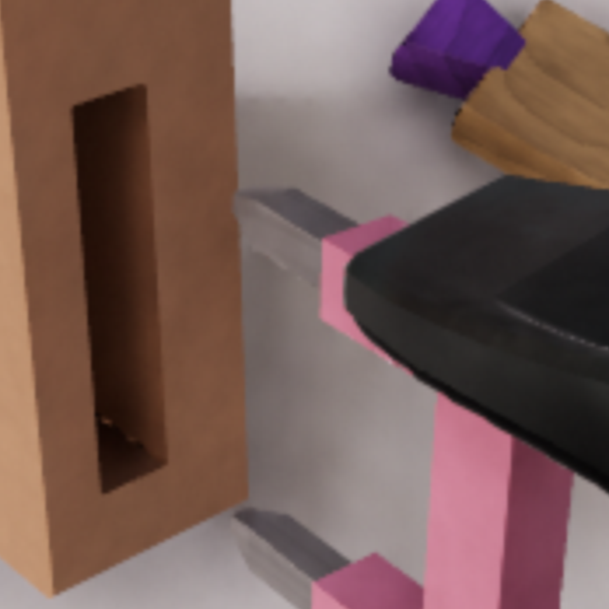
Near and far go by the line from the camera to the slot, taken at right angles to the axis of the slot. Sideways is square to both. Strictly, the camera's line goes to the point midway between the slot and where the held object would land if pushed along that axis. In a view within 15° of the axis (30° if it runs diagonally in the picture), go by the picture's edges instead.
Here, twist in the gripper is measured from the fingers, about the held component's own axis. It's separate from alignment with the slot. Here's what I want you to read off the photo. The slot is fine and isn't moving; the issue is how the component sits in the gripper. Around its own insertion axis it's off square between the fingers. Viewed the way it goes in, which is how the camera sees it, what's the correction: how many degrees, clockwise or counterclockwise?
3 degrees counterclockwise

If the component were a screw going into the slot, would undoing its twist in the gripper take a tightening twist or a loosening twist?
It would take a loosening twist of 3 degrees.

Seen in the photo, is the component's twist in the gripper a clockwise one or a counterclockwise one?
It's a clockwise twist.

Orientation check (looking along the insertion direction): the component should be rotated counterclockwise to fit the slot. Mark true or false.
True

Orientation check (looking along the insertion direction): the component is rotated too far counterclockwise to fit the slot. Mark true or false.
False

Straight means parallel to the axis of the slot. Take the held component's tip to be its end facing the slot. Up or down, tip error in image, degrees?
Up 2°

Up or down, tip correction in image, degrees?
Down 2°

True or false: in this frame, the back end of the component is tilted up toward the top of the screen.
False

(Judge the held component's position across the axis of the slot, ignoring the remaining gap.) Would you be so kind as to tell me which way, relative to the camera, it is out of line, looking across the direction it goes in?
Away from the camera
